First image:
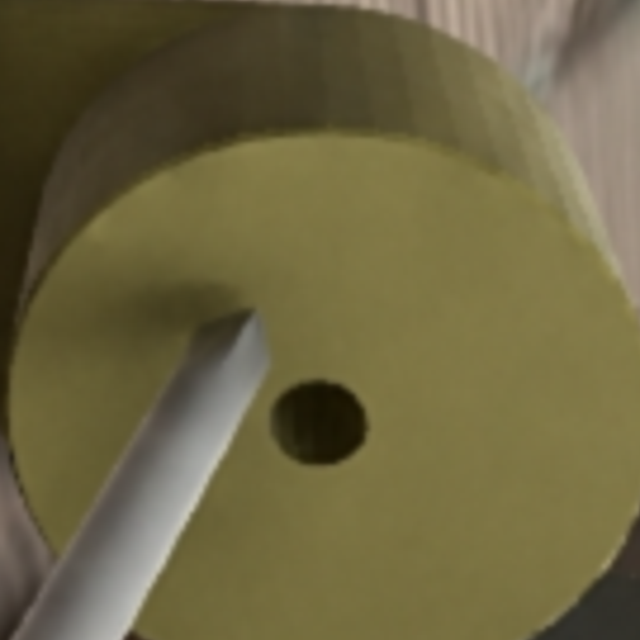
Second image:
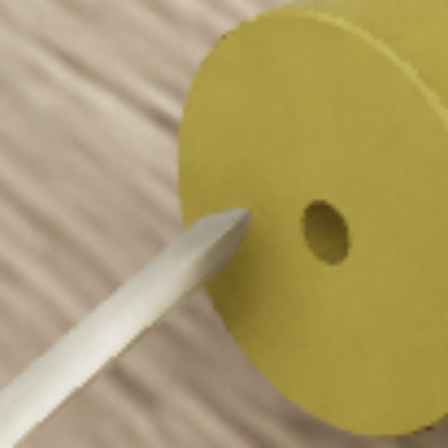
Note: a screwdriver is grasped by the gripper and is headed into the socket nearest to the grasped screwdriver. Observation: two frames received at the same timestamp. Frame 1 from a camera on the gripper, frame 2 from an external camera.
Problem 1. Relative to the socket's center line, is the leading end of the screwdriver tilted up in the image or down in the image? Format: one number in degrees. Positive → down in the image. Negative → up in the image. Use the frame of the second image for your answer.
-14

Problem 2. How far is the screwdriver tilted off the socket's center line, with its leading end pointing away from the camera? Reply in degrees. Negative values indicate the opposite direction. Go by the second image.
-9

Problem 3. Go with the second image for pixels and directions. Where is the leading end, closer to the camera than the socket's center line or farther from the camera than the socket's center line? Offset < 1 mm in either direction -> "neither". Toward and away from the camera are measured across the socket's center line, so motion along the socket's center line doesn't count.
Farther

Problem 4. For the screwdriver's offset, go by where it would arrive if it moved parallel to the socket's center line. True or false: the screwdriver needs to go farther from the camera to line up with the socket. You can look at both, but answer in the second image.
False
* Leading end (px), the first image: (251, 315)
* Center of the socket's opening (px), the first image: (318, 423)
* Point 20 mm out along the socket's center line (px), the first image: (328, 563)
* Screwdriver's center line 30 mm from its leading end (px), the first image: (109, 568)
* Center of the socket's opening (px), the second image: (325, 232)
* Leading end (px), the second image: (247, 212)
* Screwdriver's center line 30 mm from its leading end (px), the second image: (26, 405)
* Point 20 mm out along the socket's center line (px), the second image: (167, 308)
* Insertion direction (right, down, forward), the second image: [0.76, -0.43, 0.49]
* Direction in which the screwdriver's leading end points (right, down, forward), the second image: [0.70, -0.65, 0.31]
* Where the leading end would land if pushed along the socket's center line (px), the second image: (256, 208)
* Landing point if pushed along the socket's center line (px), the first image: (251, 308)

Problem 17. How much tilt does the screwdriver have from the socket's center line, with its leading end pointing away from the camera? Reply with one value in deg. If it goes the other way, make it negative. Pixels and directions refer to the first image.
-7
